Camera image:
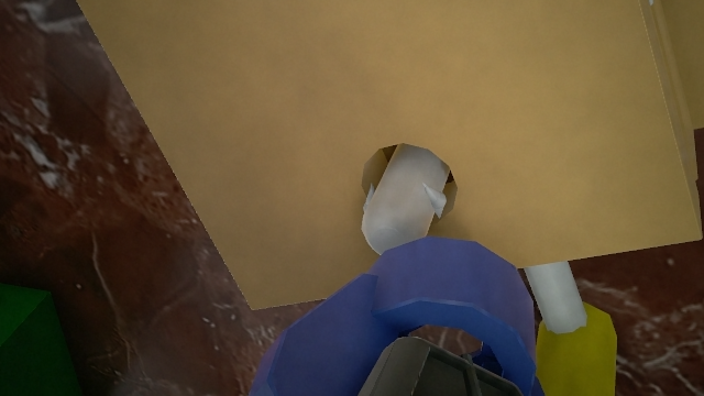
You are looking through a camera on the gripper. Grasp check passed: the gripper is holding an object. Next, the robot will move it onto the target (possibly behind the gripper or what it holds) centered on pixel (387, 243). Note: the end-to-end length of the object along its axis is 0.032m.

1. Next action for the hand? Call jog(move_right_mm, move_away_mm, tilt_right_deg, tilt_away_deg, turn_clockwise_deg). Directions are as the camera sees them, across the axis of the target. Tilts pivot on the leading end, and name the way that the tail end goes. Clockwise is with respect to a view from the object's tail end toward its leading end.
jog(-9.6, 2.7, -7, 4, 0)

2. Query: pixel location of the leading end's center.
[443, 306]

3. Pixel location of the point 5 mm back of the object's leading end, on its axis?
[441, 332]

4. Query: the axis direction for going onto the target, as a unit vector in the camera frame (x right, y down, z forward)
[0.28, -0.54, 0.80]

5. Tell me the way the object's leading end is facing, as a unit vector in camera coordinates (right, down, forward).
[0.15, -0.52, 0.84]

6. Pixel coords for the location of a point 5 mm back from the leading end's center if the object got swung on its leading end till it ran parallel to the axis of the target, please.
[435, 333]

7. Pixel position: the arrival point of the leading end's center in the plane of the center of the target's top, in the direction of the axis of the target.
[459, 252]

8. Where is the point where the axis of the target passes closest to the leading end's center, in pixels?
[365, 294]
